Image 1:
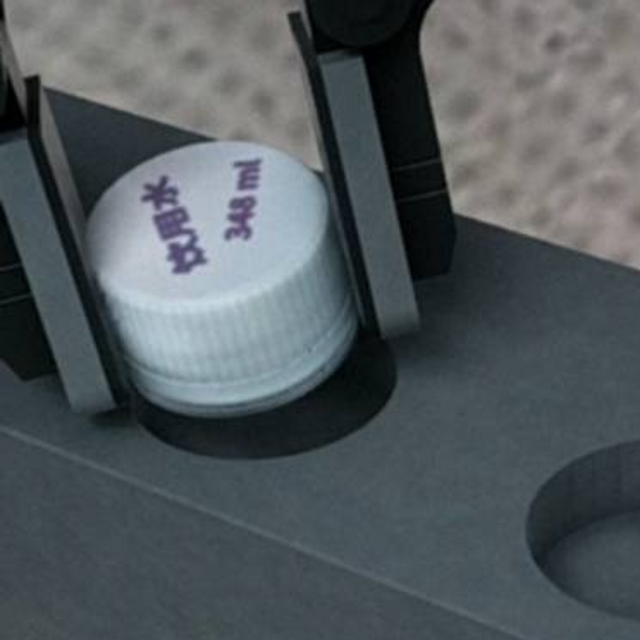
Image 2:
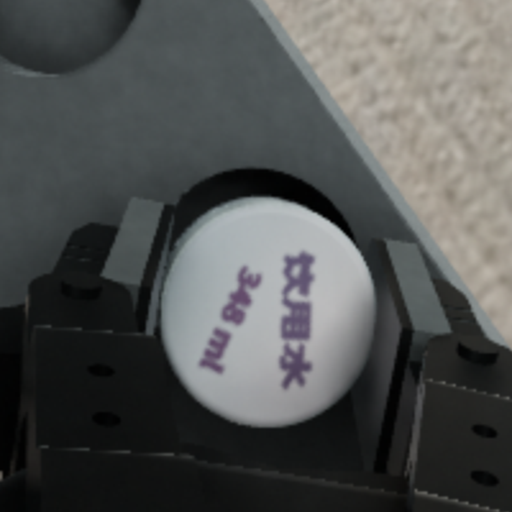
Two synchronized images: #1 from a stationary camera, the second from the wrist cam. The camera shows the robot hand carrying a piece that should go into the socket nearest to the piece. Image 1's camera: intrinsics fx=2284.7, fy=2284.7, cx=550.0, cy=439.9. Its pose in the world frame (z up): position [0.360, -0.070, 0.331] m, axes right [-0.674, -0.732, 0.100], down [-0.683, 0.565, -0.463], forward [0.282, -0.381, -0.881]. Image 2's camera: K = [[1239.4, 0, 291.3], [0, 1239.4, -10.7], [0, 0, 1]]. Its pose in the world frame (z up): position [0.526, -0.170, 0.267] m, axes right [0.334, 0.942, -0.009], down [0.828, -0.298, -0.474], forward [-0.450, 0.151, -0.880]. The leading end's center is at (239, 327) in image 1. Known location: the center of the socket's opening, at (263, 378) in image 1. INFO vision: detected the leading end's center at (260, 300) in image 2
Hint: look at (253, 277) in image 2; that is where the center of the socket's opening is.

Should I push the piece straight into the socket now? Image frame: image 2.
Not yet. Tilt the piece's tail end 8 degrees to the left and 8 degrees toward the bottom of the picture, pivoting on its leading end. Move the piece 1.7 mm to the left and 2.1 mm toward the top of the picture. Then push it straight in.
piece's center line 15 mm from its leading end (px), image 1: (214, 241)
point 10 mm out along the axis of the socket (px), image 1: (255, 313)
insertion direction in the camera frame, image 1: [0.02, 0.80, 0.60]
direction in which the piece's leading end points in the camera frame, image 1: [0.10, 0.67, 0.74]
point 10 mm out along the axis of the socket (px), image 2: (246, 290)
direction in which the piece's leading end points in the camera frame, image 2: [-0.07, 0.18, 0.98]
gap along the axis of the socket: 7.0 mm
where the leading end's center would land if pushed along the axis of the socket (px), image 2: (264, 291)
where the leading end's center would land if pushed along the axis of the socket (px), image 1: (245, 372)
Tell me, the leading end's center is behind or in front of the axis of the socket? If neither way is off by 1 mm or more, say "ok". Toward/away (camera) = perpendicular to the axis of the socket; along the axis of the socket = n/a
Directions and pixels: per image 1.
behind
